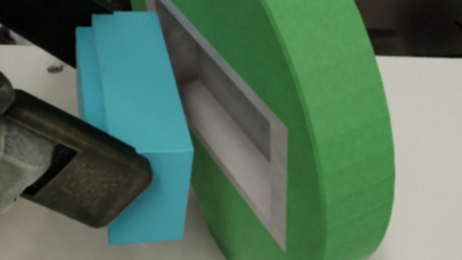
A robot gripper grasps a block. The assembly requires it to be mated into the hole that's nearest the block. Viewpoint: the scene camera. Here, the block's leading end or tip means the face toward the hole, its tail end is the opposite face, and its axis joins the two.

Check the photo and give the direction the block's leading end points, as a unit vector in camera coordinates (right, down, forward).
[0.96, -0.05, 0.29]
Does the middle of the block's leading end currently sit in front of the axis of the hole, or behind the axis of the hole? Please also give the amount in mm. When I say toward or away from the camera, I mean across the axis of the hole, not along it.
in front, 0.2 mm
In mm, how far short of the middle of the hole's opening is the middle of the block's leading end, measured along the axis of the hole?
13.0 mm
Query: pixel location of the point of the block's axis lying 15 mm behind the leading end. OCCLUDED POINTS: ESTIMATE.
(115, 120)
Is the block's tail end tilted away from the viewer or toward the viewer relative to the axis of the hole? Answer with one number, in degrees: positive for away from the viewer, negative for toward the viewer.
5
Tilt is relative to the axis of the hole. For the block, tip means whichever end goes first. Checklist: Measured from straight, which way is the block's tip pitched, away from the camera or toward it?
The tip is pitched 5° toward the camera.
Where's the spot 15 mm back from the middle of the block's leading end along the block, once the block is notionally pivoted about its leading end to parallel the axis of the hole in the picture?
(119, 137)
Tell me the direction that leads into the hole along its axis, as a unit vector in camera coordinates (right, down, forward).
[0.87, -0.36, 0.34]
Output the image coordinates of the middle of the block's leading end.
(168, 119)
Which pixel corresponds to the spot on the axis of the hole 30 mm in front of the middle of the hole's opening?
(112, 139)
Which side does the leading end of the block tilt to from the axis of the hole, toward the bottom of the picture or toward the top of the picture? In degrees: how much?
down, 19 degrees
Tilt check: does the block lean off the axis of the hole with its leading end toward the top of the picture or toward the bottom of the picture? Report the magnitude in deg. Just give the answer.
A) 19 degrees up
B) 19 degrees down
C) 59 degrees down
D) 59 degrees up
B
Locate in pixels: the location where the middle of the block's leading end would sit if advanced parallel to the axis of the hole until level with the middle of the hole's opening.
(209, 103)
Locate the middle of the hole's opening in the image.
(209, 104)
